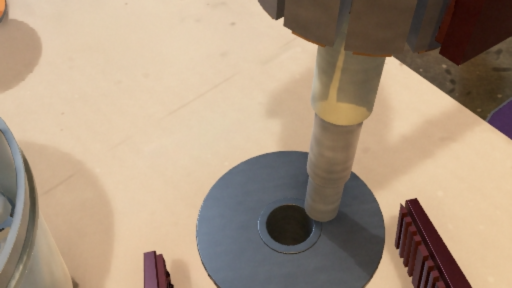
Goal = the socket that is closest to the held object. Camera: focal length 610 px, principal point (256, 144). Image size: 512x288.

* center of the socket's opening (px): (289, 224)
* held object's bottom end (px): (321, 209)
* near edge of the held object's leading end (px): (320, 223)
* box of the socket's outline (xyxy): [266, 204, 313, 245]
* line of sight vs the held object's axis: 35°
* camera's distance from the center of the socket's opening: 18.0 cm
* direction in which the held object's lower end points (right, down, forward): [-0.03, 0.65, 0.76]
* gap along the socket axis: 0.15 cm
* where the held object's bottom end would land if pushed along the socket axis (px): (320, 211)
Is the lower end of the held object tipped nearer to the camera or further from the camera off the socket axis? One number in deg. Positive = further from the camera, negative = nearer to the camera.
-3
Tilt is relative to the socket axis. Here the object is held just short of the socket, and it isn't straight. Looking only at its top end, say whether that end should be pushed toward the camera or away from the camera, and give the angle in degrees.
Toward the camera, 3°
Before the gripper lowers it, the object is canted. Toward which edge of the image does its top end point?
Right
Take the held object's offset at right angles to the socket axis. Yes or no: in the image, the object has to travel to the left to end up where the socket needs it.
Yes
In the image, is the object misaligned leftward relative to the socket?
No
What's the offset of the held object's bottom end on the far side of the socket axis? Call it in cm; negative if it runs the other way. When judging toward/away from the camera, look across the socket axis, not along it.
0.49
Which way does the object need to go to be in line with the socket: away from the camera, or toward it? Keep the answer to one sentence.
It needs to go toward the camera.
